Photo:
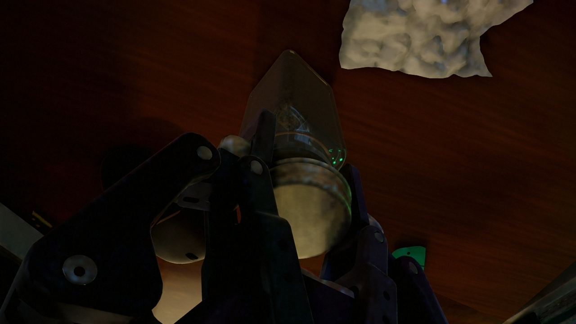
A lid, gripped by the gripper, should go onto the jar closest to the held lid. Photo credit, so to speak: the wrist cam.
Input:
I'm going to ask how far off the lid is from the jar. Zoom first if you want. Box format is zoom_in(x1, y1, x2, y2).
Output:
zoom_in(160, 80, 390, 310)
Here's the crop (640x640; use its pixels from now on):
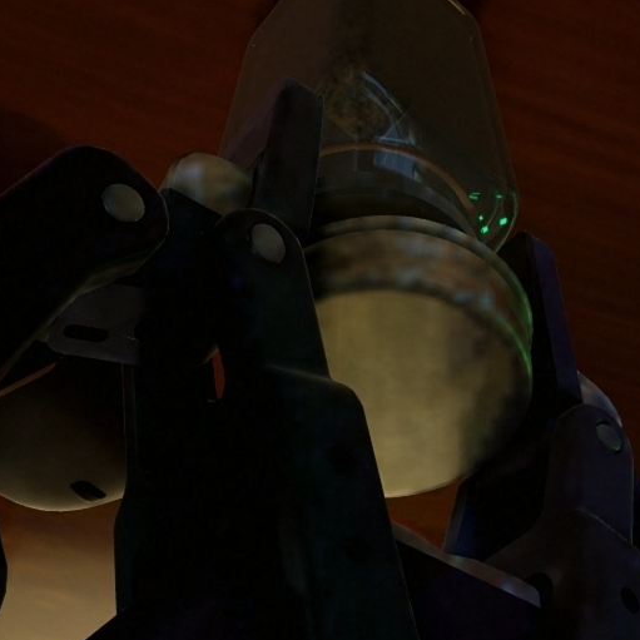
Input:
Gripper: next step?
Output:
Tilt the lid's back end 3° to the right and 5° toward the viewer, pivoting on its leading end. Move the lid 4 mm to the left and 2 mm toward the viewer. Then guide it straight on.
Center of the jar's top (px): (355, 311)
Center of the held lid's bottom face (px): (381, 340)
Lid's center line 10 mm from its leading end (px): (381, 391)
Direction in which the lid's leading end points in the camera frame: [0.02, -0.63, 0.78]
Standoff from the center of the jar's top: 5 mm
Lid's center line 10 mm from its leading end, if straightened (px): (385, 387)
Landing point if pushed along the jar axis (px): (379, 318)
